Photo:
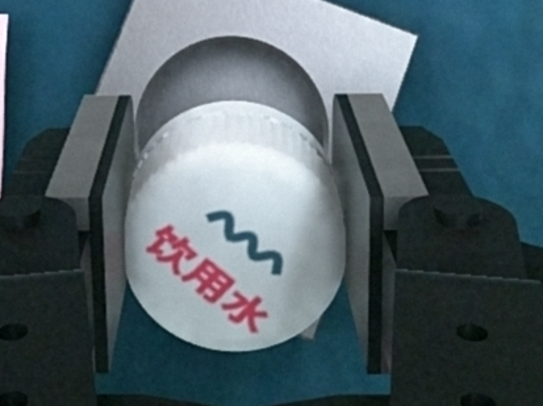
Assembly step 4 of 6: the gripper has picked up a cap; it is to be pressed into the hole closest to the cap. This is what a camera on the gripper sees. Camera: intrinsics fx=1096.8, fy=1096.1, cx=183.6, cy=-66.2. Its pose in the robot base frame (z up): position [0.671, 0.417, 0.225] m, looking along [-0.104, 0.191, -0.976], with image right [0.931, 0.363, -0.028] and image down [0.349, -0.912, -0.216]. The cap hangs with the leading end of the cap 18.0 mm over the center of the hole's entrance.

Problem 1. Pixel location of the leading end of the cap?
(233, 199)

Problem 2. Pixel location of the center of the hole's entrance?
(231, 132)

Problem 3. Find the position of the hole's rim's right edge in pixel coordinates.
(329, 132)

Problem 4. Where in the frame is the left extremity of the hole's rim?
(134, 132)

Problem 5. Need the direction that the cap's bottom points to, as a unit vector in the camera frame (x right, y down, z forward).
[0.04, -0.21, 0.98]

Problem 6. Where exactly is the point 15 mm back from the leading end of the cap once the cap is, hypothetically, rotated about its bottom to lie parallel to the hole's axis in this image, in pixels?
(235, 201)

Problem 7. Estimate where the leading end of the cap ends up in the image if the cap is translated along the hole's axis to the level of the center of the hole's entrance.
(231, 196)

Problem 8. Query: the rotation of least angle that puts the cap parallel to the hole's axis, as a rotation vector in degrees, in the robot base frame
[-23, -8, 0]

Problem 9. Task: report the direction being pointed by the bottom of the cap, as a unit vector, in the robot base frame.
[-0.14, 0.39, -0.91]

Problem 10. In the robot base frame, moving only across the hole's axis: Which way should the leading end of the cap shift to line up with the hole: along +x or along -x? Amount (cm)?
-x, 0.37 cm

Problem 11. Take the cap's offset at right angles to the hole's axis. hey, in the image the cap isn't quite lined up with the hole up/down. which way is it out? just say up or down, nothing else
down

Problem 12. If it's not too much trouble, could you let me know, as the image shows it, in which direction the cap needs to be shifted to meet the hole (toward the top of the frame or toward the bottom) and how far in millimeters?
Toward the top of the frame, 10.3 mm

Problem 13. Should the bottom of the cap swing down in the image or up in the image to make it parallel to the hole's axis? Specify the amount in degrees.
down, 24°

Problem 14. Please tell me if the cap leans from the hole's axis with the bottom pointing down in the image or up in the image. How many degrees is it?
up, 24°

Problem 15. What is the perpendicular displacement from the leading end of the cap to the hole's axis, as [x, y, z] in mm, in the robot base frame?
[-3.7, 9.6, 0.0]
